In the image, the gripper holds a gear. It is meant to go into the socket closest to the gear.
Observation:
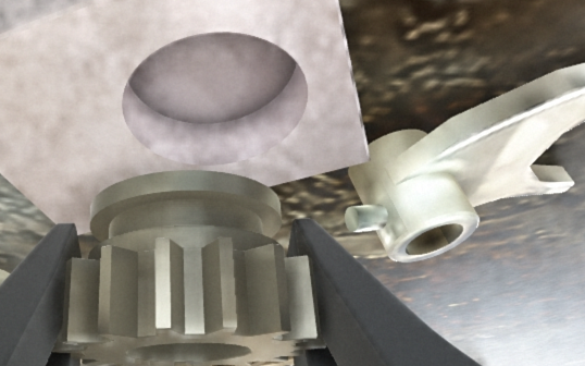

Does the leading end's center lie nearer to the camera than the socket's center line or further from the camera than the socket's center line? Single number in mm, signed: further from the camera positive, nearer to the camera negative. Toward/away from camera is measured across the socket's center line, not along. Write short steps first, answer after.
Leading end at [185, 211], socket at [214, 107]
Gap along the axis ≈ 16.3 mm
Pushed straight in, it lands at [181, 135]
Its miss has a component of 25.1 px further from the camera
Scale that way ≈ 4.0 px/mm
Offset = 25.1 / 4.0 = 6.3 mm
=> 6.3
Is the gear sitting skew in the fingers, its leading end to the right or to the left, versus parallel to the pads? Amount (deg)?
0 degrees
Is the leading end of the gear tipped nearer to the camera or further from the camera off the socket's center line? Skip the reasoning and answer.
nearer
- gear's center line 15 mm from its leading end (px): [187, 305]
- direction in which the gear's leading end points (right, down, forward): [-0.02, -0.91, 0.40]
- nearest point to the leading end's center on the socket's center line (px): [221, 185]
